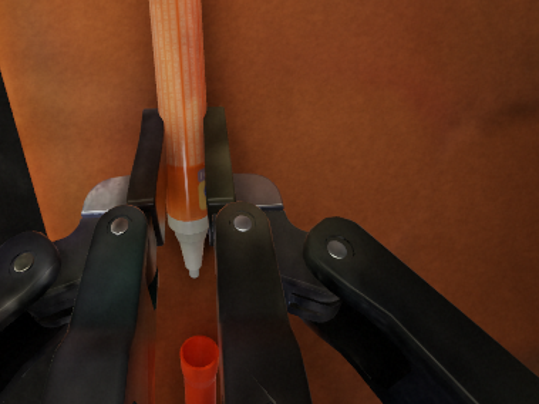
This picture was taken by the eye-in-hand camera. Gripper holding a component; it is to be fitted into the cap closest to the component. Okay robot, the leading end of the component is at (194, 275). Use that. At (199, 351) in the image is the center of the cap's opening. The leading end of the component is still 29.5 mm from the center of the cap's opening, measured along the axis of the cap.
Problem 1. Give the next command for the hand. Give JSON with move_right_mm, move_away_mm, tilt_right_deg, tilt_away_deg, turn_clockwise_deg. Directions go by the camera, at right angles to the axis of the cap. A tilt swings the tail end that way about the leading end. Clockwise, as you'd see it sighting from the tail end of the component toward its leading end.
{"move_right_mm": 1.0, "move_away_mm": -1.5, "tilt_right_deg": 2, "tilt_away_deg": 8, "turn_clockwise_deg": 0}
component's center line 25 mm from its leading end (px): (190, 217)
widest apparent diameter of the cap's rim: 34 px
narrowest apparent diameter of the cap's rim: 30 px
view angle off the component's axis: 47 degrees
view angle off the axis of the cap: 45 degrees
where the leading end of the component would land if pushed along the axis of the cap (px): (196, 348)
